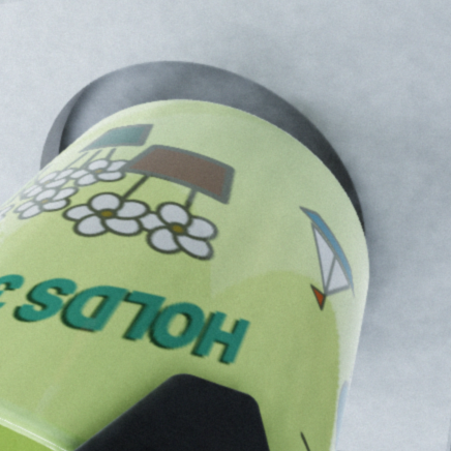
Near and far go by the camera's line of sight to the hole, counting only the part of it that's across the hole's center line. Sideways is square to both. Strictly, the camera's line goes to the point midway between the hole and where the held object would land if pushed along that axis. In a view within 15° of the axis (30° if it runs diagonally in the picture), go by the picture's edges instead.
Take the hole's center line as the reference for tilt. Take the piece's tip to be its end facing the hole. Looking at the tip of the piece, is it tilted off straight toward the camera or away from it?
Away
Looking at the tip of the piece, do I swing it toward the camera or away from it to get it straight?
Toward
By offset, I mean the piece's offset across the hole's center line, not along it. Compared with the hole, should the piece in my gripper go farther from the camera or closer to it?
It should go closer to the camera.
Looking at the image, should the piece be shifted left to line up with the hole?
Yes
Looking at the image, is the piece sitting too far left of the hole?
No
